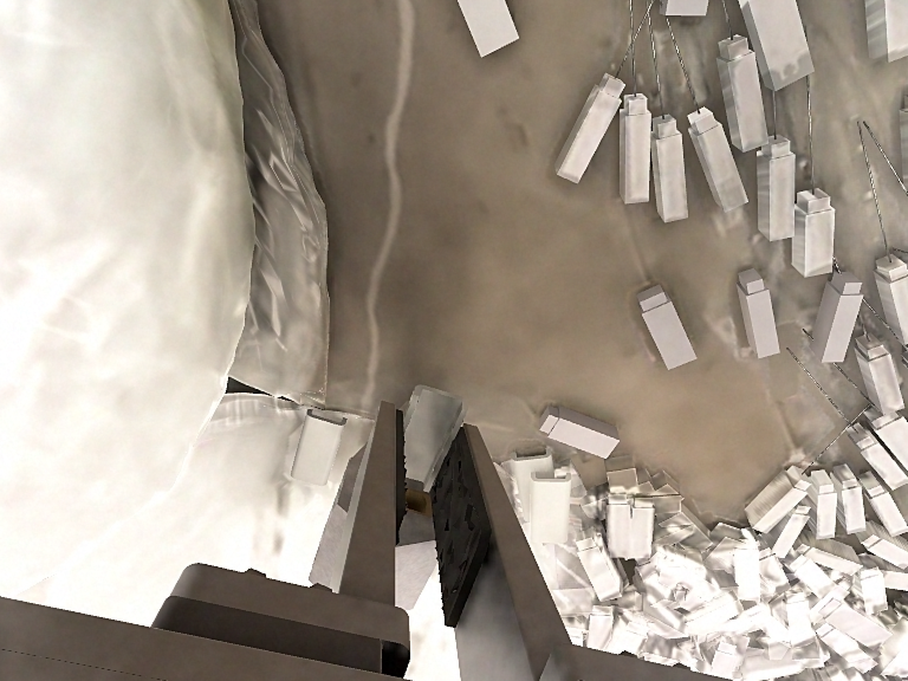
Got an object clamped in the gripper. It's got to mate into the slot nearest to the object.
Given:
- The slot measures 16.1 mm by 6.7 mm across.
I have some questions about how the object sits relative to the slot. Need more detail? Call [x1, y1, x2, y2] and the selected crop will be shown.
[310, 350, 490, 530]
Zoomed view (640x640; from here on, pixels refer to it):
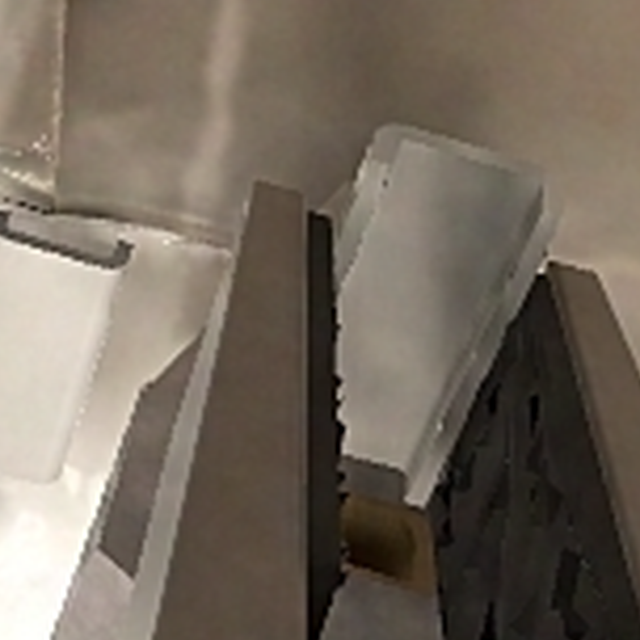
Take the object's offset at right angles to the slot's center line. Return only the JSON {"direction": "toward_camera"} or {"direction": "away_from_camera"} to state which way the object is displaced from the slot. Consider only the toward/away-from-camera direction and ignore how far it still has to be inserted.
{"direction": "away_from_camera"}
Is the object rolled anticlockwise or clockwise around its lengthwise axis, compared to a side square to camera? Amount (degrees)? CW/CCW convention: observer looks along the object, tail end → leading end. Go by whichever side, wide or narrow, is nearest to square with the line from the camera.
12° anticlockwise
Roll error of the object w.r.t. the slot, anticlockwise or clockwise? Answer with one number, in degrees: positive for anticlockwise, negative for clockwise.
3
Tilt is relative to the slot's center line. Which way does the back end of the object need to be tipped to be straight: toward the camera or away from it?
The back end needs to be tipped away from the camera.
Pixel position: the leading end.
(339, 460)
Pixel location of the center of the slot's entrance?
(316, 520)
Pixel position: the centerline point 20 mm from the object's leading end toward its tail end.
(419, 281)
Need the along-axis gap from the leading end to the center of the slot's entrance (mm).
2.8
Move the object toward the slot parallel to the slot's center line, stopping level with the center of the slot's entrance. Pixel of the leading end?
(329, 485)
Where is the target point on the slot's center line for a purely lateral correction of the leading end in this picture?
(327, 495)
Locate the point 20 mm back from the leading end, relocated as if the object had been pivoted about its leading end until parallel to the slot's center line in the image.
(421, 276)
